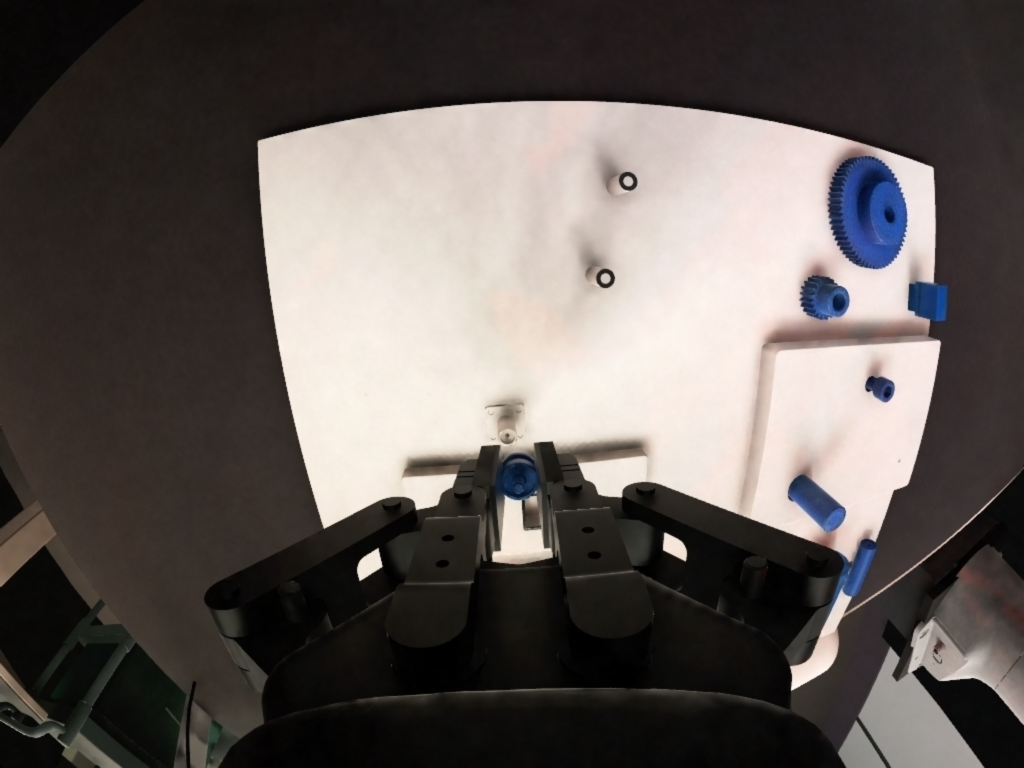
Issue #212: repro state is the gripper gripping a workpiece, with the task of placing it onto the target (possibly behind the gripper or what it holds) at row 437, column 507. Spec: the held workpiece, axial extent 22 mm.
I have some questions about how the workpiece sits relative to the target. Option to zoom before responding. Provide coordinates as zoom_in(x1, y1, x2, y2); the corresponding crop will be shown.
zoom_in(440, 410, 590, 560)
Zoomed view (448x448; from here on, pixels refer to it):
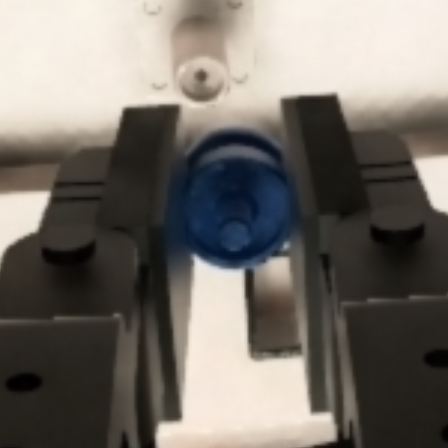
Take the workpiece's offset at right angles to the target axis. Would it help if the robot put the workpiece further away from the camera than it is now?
No
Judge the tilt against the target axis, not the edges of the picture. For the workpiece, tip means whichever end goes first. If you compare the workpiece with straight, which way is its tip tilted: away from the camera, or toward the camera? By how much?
Away from the camera, 14 degrees
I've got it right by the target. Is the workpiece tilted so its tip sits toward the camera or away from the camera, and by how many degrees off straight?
Tip away from the camera, 14°
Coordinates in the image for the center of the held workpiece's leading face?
(236, 178)
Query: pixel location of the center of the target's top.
(202, 82)
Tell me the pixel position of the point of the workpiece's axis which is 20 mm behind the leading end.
(236, 227)
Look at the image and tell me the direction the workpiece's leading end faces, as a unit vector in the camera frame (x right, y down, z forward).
[0.01, -0.08, 1.00]
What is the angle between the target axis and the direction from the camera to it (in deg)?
25°
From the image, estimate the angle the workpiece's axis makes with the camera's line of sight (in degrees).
16°
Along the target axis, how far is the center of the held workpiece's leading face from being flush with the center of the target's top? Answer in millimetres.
24.5 mm
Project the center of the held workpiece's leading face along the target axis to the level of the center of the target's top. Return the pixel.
(223, 95)
